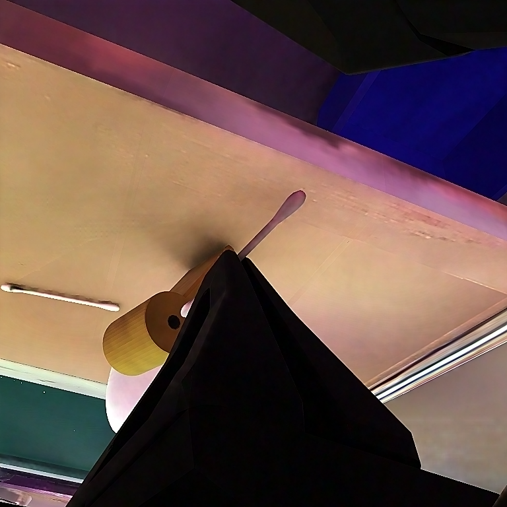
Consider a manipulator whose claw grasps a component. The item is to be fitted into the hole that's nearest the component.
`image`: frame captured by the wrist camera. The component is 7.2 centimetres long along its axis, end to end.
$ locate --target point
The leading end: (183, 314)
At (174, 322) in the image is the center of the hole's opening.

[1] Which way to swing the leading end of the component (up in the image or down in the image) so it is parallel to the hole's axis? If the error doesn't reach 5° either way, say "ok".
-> up
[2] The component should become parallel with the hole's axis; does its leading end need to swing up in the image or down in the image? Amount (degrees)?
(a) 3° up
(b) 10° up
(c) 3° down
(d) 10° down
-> b
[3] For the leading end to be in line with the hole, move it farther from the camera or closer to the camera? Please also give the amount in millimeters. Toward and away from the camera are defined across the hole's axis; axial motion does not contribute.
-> farther, 9 mm
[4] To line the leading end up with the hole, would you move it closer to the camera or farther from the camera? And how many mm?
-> farther, 9 mm
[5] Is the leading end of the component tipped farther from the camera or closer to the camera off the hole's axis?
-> farther
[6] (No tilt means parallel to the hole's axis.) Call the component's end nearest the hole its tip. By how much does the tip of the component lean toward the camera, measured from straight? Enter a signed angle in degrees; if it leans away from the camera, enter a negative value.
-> -3°
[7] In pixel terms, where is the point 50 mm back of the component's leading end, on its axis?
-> (257, 239)
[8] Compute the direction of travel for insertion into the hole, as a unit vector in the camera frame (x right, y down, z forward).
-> [-0.67, 0.40, 0.63]
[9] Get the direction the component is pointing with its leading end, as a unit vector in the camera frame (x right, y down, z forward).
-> [-0.54, 0.53, 0.65]
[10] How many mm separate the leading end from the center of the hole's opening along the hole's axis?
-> 18 mm
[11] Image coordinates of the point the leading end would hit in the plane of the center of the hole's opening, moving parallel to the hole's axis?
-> (157, 328)
